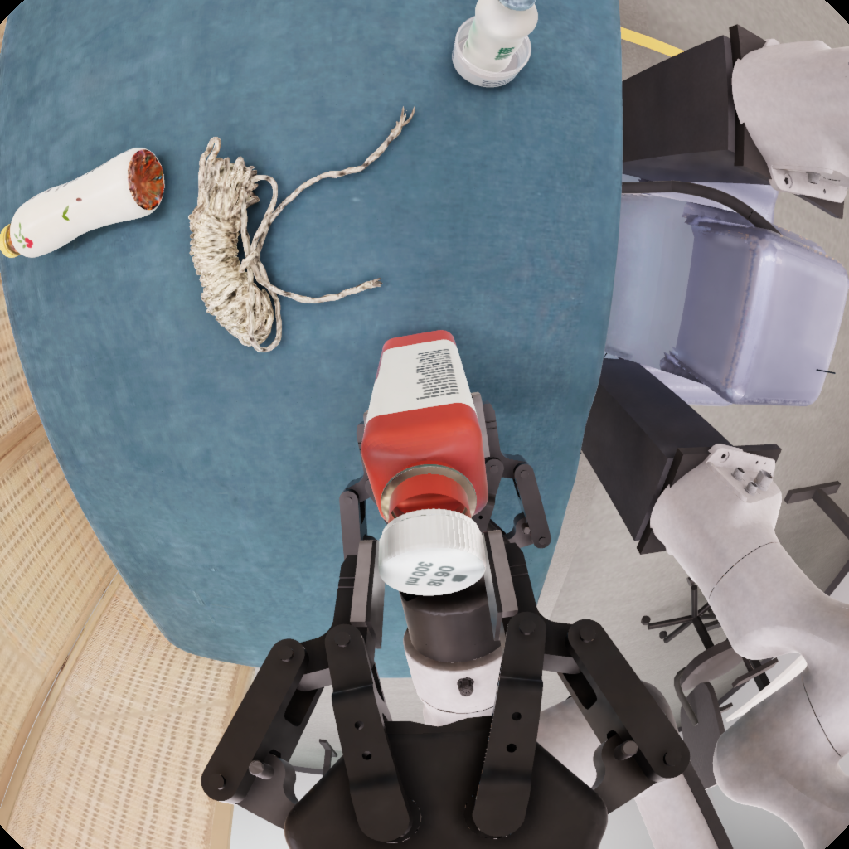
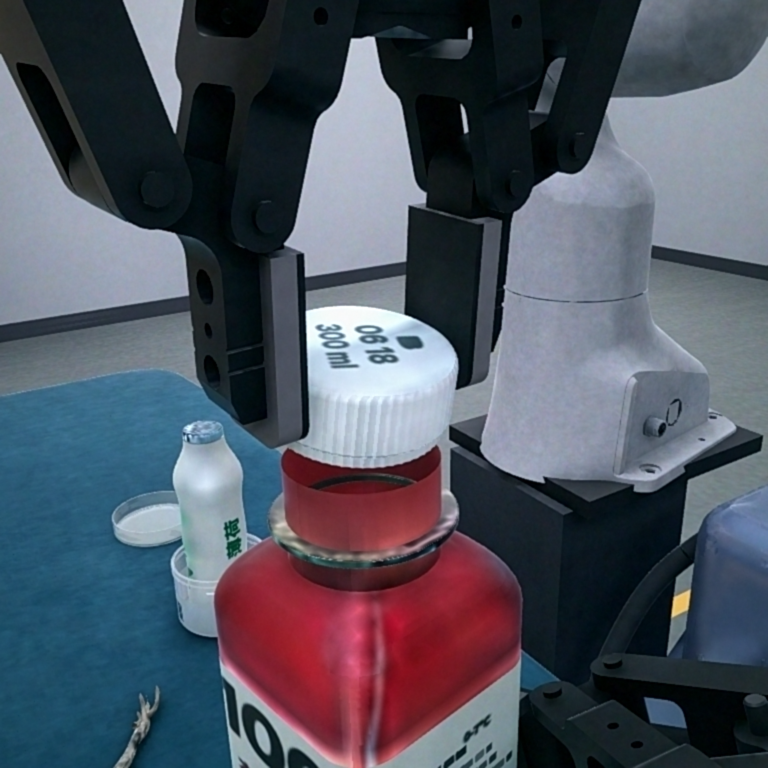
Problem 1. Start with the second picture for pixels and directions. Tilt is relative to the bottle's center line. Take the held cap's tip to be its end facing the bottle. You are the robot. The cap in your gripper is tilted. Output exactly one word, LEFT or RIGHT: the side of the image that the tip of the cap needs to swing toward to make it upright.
RIGHT
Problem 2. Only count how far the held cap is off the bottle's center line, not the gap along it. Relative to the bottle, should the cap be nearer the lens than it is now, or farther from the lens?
Nearer
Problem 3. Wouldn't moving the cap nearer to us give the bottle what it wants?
Yes
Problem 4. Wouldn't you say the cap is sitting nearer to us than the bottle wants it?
No
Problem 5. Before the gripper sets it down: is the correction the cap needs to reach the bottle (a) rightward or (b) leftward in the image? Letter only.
a
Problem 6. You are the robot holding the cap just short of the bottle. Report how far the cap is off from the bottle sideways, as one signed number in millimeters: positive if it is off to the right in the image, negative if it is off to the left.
-1.0 mm
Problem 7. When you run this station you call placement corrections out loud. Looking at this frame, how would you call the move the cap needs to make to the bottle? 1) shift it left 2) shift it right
2
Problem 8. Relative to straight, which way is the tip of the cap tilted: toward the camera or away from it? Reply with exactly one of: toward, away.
away
